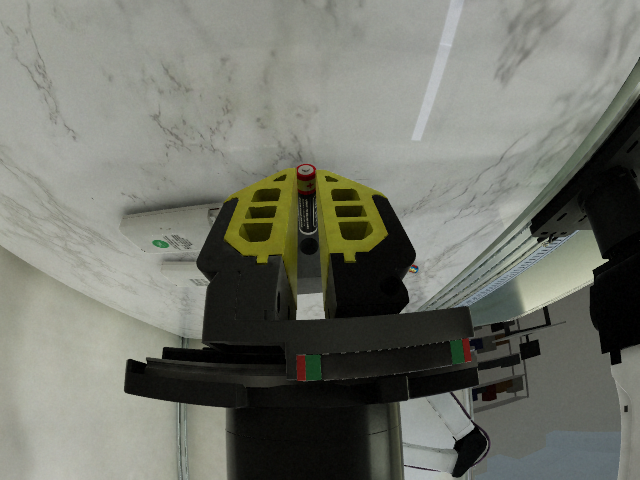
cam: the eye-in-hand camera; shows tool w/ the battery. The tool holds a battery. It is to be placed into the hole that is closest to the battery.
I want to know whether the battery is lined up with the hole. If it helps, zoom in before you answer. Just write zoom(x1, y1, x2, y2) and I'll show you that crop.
zoom(270, 180, 370, 280)
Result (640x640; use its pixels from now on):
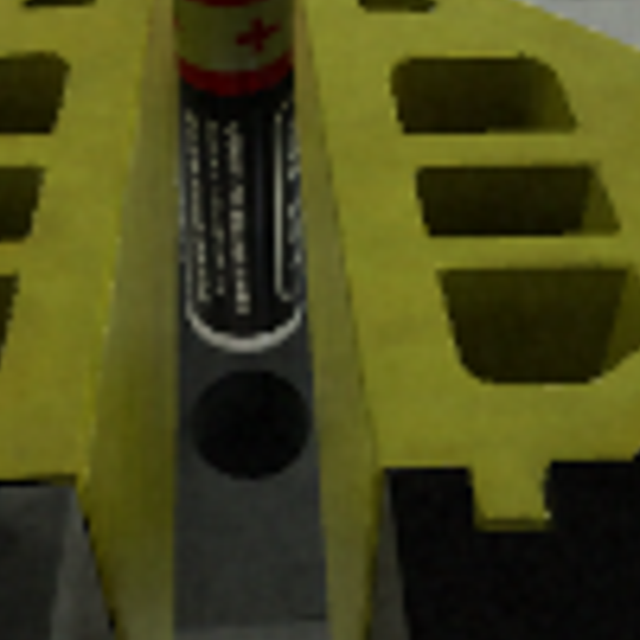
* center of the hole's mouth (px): (250, 423)
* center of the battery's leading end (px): (246, 313)
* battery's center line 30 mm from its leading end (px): (234, 69)
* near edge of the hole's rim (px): (254, 479)
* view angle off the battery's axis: 39 degrees
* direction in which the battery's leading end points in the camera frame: [0.00, 0.60, 0.80]
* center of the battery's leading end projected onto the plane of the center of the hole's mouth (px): (253, 406)
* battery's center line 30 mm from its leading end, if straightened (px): (231, 121)

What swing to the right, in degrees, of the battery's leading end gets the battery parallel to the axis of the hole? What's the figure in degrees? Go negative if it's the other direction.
1

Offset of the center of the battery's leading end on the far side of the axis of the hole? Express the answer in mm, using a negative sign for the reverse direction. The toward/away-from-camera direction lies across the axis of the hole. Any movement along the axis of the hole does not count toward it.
1.9

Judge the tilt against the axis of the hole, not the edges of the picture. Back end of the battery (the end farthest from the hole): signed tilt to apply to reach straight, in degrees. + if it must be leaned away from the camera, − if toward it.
-10°

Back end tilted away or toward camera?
away
